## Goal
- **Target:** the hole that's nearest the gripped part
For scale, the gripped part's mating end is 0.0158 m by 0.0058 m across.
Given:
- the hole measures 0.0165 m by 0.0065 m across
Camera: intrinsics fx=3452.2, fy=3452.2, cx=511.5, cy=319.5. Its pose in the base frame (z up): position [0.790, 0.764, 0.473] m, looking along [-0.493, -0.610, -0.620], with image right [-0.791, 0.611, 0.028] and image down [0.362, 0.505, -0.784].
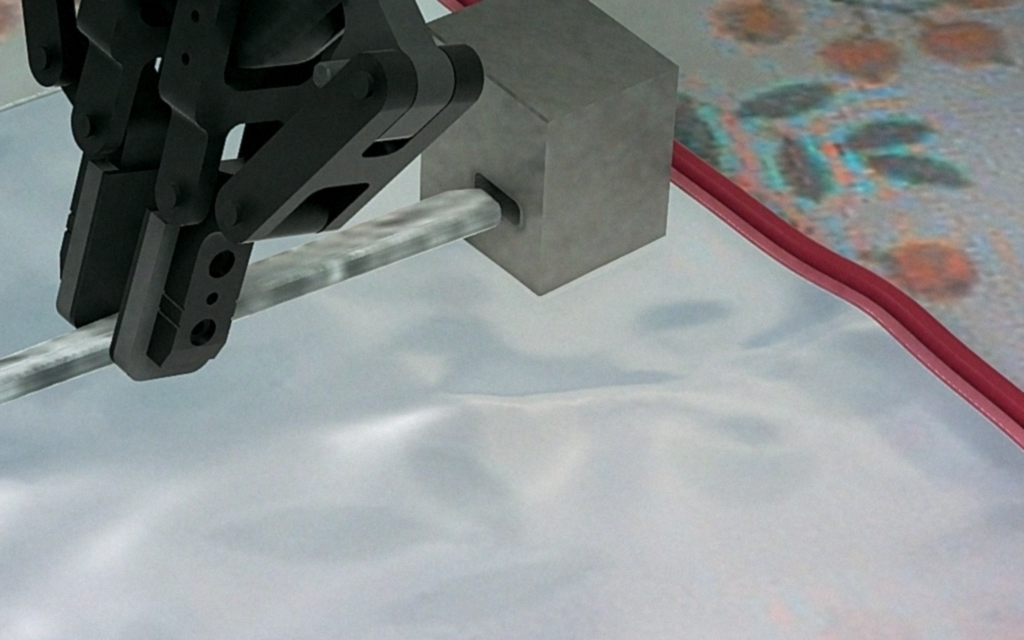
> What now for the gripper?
Swing the gripped part's tail end 3 deg toward the bottom of the picture and 3 deg further from the camera, pivoting on its leading end. Twist it 15 deg clockwise, as seen from its tail end. Then guide it straight in.
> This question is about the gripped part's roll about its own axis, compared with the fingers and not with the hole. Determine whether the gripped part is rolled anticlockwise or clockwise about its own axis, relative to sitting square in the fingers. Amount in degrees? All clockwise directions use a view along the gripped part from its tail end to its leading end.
Anticlockwise, 15 deg
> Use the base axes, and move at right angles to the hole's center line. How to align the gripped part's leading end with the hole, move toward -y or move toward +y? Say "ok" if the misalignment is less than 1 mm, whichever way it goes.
ok
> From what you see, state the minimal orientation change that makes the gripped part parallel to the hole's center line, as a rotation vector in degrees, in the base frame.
[0, 4, 0]
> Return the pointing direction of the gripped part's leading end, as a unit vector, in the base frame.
[-1.00, -0.01, -0.07]
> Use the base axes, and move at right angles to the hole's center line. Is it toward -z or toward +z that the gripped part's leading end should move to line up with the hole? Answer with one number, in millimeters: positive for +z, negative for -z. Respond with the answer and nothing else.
0.0
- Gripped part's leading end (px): (490, 200)
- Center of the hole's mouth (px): (497, 199)
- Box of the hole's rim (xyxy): [474, 173, 520, 224]
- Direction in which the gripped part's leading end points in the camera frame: [0.78, -0.31, 0.54]
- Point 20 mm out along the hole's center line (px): (424, 230)
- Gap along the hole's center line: 1.6 mm
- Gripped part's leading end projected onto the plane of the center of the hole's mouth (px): (496, 198)
